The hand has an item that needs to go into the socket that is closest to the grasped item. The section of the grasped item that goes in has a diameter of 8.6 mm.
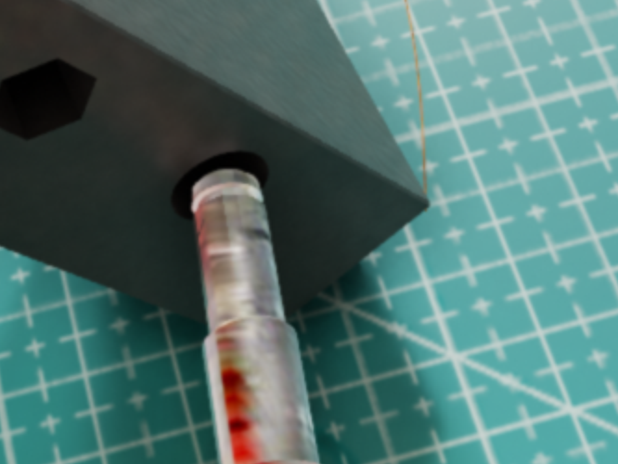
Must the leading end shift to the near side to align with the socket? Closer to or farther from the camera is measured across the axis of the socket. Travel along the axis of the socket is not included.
no
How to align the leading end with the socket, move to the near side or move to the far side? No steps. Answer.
far side
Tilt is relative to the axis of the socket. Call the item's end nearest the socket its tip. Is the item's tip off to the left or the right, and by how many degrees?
The right, 13.3°
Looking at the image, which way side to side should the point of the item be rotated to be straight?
Left
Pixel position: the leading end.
[224, 184]
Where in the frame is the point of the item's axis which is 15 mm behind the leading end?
[245, 318]
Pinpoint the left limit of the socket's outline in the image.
[172, 209]
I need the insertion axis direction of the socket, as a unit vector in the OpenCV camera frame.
[-0.37, -0.74, 0.56]
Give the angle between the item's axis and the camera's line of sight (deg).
54.8°
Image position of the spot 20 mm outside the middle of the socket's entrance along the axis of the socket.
[297, 350]
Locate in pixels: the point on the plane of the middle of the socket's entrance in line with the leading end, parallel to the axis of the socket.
[219, 174]
